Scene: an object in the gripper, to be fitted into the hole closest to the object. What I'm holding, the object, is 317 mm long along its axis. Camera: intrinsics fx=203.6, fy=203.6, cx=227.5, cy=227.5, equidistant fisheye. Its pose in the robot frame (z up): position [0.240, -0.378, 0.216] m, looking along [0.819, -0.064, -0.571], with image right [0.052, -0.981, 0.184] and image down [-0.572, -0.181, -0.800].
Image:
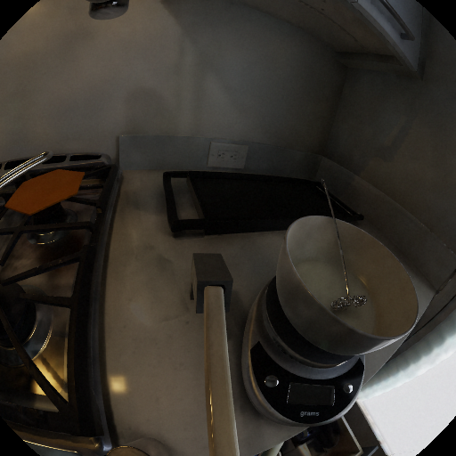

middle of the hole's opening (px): (216, 289)
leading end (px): (213, 287)
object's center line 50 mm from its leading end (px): (215, 346)
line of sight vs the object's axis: 51°
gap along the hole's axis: 0.48 cm
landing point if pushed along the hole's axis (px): (212, 284)
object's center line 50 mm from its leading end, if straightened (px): (227, 332)
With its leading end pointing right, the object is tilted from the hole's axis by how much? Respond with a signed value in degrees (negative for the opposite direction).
11
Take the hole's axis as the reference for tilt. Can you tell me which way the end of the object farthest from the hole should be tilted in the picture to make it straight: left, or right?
Right
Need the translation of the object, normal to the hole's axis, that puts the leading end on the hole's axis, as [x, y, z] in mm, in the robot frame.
[-1.1, -3.6, -4.9]
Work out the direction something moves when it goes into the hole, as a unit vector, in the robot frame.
[0.91, 0.20, -0.35]
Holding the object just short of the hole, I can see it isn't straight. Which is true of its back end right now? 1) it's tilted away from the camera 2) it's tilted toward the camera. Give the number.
1
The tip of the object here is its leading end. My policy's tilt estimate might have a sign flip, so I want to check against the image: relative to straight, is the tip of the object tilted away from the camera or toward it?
The tip is tilted toward the camera.
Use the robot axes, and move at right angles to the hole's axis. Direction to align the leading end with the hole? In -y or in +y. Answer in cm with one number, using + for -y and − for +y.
0.36
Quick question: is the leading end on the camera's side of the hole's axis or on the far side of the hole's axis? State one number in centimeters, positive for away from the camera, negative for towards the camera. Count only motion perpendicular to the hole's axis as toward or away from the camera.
-0.60
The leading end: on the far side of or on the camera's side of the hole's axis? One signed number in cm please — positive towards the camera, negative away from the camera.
0.60
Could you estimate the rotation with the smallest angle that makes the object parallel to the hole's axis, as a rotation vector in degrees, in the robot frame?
[-2, 19, 5]
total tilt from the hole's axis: 20°
